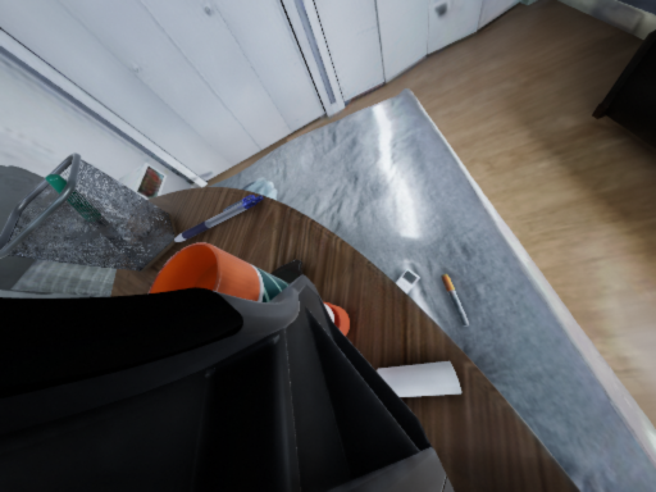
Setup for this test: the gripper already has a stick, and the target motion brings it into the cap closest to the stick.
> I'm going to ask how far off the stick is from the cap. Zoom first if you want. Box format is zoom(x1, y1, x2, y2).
zoom(270, 280, 400, 410)
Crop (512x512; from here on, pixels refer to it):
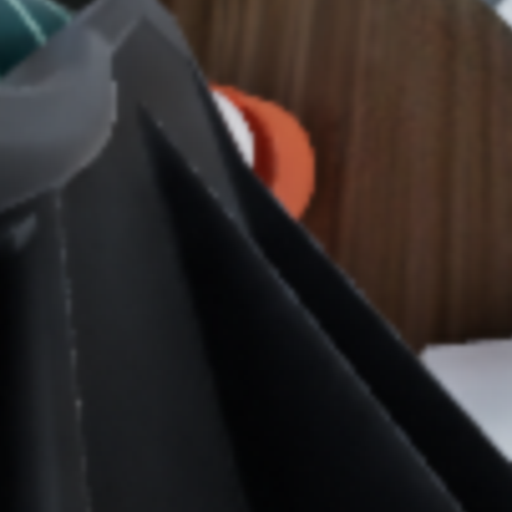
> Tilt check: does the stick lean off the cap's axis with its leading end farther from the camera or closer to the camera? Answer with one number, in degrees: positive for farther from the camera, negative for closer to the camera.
1
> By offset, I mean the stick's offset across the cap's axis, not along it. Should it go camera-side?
Yes.
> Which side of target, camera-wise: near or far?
Far.
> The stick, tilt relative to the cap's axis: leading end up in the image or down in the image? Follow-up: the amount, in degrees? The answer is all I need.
Down, 3°
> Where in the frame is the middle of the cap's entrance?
x=205, y=163
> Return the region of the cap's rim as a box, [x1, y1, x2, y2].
[143, 91, 272, 240]
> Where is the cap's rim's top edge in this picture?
x=213, y=91
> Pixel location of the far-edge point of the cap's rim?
x=143, y=156
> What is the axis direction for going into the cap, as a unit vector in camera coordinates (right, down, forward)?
[0.36, 0.37, 0.86]
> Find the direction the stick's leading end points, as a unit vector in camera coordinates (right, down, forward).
[0.34, 0.41, 0.84]
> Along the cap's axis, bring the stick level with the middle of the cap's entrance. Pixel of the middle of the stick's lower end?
x=192, y=158
